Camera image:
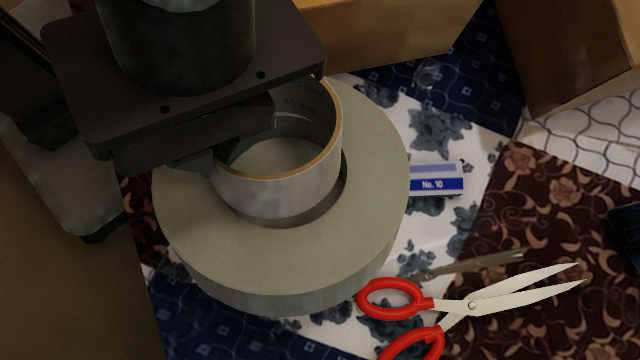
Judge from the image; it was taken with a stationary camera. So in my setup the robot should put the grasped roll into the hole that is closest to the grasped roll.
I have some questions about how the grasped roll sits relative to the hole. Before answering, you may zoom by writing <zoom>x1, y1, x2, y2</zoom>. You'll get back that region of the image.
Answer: <zoom>160, 70, 390, 300</zoom>
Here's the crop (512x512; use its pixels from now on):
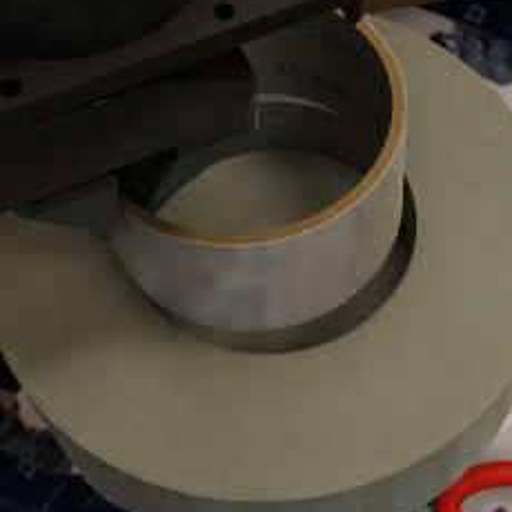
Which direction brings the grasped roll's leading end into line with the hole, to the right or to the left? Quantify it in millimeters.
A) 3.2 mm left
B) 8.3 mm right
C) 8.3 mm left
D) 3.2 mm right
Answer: D
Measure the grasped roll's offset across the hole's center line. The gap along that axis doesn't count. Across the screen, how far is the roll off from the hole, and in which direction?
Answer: 3.2 mm to the left
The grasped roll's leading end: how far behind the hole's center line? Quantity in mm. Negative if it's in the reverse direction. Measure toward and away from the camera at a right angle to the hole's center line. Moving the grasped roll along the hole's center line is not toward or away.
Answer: 2.8
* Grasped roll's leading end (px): [256, 199]
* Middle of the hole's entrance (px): [270, 220]
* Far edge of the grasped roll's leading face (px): [242, 85]
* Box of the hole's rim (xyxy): [123, 102, 416, 353]
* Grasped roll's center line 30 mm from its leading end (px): [247, 138]
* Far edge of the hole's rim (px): [255, 102]
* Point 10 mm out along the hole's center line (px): [268, 202]
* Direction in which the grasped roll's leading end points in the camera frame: [0.01, 0.50, 0.86]
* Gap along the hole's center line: 7.6 mm
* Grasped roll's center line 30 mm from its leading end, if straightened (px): [248, 139]
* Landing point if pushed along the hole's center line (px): [258, 213]
